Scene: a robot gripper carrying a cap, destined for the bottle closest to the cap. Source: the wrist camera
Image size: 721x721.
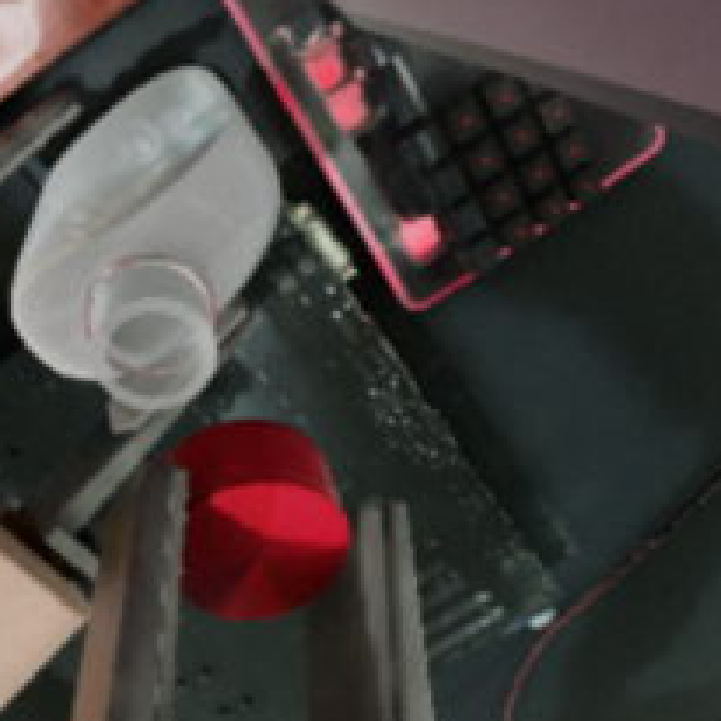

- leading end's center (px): [242, 491]
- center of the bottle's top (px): [154, 356]
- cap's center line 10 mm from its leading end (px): [251, 527]
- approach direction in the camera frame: [-0.20, -0.27, 0.94]
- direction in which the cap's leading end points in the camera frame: [-0.20, -0.28, 0.94]
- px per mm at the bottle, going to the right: 5.1
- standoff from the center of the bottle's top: 28.9 mm
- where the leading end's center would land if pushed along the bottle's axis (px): [220, 407]
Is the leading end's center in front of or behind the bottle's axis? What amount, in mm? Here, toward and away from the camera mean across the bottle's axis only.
14.4 mm behind
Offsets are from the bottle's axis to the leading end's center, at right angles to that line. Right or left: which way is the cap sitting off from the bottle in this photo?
right
